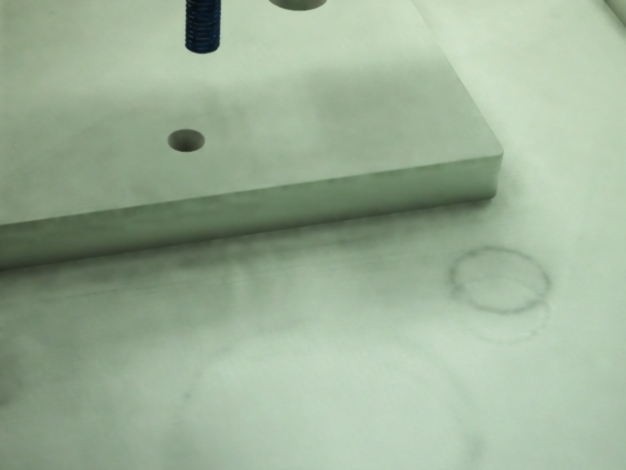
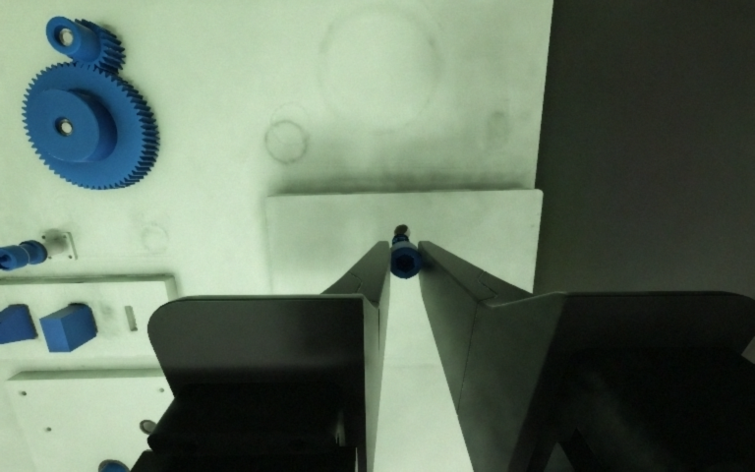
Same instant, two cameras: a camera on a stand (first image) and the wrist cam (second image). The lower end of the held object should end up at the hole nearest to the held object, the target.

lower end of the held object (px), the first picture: [202, 45]
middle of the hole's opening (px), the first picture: [186, 140]
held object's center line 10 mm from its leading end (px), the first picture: [203, 7]
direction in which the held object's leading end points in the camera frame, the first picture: [-0.07, 0.78, 0.62]
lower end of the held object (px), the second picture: [400, 241]
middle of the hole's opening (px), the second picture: [402, 232]
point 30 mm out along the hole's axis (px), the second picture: [408, 247]
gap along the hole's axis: 27.9 mm
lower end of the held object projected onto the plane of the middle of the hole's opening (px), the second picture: [396, 228]
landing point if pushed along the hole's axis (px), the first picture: [201, 143]
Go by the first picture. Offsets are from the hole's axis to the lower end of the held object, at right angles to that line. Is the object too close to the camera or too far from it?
Too close
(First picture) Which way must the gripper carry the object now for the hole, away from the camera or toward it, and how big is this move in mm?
Away from the camera, 1.4 mm.
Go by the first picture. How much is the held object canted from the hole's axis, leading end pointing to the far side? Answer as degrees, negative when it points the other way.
-2.1
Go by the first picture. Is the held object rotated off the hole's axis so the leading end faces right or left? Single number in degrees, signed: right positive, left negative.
-0.8
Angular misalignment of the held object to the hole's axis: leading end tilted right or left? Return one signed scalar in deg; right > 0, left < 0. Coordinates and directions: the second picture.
1.2
